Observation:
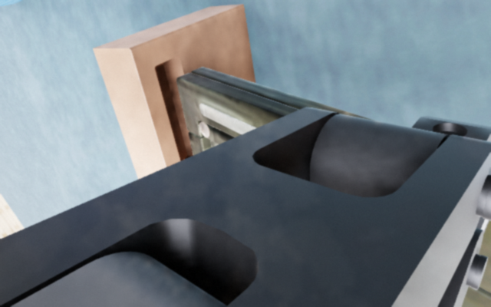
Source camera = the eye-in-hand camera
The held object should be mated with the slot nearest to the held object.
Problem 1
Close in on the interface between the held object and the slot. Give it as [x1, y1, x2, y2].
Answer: [80, 30, 280, 230]
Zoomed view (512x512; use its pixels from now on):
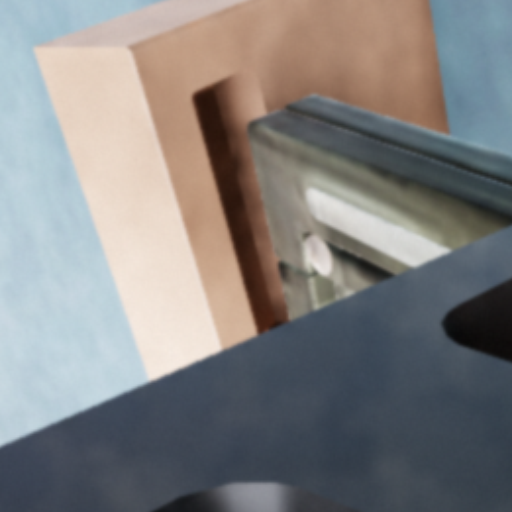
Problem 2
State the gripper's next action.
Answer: Tilt the held object's back end 11° toward the top of the picture and 13° further from the camera, pivoting on its leading end. Shift the held object 2.2 mm toward the top of the picture and 7.7 mm nearer to the camera. Then guide it straight in.
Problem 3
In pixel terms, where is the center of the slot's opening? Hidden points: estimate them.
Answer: (261,225)
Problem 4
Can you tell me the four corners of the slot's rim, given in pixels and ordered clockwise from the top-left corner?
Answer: (190,94), (254,64), (319,331), (268,372)
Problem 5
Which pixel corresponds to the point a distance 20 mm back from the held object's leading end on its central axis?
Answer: (370,274)
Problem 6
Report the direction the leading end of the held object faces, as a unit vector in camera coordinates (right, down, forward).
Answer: [-0.64, -0.33, 0.69]
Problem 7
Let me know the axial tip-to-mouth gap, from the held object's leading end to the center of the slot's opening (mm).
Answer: 5.3 mm
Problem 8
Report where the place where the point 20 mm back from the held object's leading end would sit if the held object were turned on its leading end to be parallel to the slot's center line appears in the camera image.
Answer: (391,254)
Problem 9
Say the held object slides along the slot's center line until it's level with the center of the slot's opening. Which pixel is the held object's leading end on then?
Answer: (287,240)
